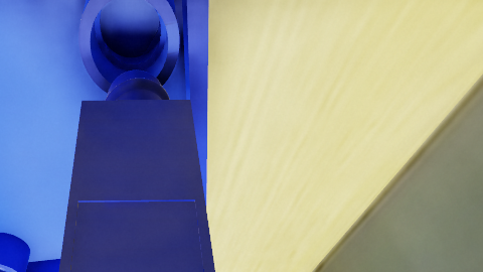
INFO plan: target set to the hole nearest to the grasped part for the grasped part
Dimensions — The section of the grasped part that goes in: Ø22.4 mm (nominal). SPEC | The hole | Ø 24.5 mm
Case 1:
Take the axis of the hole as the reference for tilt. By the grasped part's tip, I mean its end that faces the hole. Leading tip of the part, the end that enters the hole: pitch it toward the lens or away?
Away
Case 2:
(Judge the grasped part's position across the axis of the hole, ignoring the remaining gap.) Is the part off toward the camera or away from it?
away
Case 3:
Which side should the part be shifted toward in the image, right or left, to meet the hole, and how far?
Left, 2.7 mm
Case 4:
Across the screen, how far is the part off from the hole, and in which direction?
2.7 mm to the right
